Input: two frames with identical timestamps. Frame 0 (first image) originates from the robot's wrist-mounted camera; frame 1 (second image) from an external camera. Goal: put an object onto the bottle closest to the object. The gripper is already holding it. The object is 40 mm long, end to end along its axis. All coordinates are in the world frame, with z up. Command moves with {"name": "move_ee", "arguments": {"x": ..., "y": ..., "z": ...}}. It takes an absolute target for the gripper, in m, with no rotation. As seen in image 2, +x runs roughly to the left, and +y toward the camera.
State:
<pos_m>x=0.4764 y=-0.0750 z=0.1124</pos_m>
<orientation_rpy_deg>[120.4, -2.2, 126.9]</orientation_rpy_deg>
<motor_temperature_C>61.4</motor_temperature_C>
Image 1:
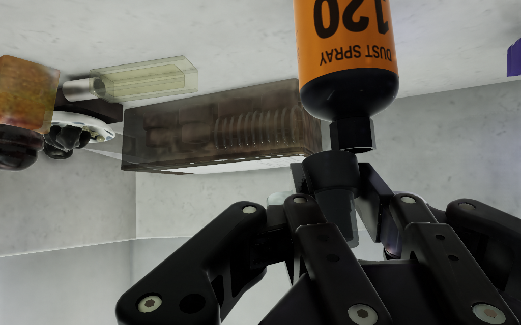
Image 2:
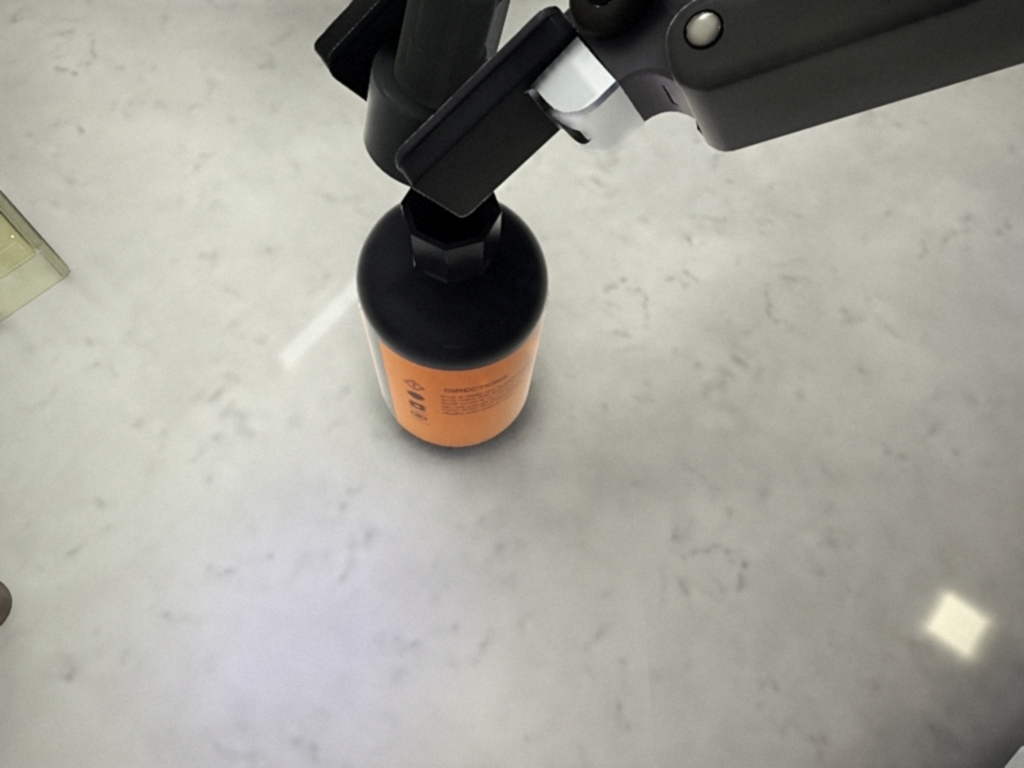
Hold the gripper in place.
{"name": "move_ee", "arguments": {"x": 0.4764, "y": -0.0750, "z": 0.1124}}
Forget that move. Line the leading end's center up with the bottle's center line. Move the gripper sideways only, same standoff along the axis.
{"name": "move_ee", "arguments": {"x": 0.4700, "y": -0.0641, "z": 0.1124}}
